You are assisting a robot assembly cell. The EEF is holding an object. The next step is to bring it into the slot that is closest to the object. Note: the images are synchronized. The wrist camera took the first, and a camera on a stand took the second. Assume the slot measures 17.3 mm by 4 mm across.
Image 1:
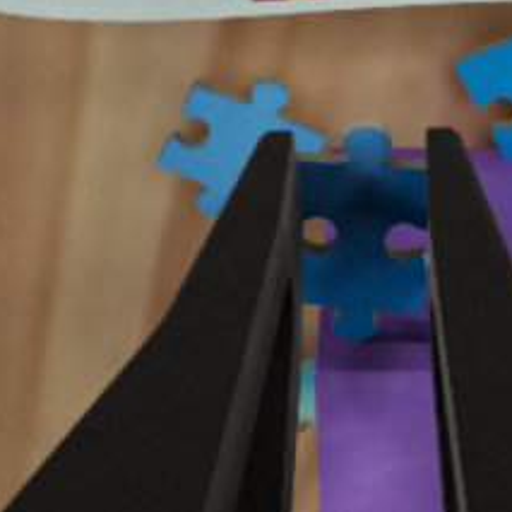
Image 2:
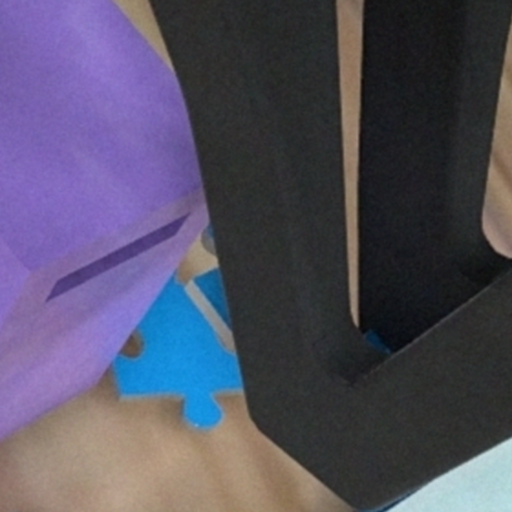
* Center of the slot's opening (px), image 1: (435, 331)
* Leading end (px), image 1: (354, 334)
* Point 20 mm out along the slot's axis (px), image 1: (438, 195)
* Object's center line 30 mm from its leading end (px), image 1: (369, 123)
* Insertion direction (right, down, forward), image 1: [0.02, 0.87, 0.50]
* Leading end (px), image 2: (214, 218)
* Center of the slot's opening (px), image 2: (119, 256)
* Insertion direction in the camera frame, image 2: [-0.63, -0.77, 0.12]
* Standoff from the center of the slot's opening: 2 mm
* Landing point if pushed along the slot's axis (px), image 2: (201, 202)
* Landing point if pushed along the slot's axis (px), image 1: (354, 347)

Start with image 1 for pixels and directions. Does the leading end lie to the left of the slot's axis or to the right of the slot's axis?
Left

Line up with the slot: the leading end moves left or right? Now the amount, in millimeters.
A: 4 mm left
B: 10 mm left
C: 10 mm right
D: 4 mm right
C

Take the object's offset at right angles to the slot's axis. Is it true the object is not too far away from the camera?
Yes

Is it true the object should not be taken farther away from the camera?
No

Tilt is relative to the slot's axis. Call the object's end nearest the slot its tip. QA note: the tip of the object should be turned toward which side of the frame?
Right

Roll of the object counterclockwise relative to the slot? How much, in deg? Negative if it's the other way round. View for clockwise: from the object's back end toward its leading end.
-1

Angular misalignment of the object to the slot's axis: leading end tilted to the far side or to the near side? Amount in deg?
Far side, 1°

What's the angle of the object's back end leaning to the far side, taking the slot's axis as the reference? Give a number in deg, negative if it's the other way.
-1

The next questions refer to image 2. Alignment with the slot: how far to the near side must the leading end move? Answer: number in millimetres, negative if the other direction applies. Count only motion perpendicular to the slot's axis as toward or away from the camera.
4

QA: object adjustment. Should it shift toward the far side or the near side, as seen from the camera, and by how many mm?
Near side, 4 mm

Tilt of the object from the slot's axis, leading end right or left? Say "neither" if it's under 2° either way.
Right

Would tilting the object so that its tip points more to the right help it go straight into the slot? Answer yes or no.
no

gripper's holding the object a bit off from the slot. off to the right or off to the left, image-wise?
to the right

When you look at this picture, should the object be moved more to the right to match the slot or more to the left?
left
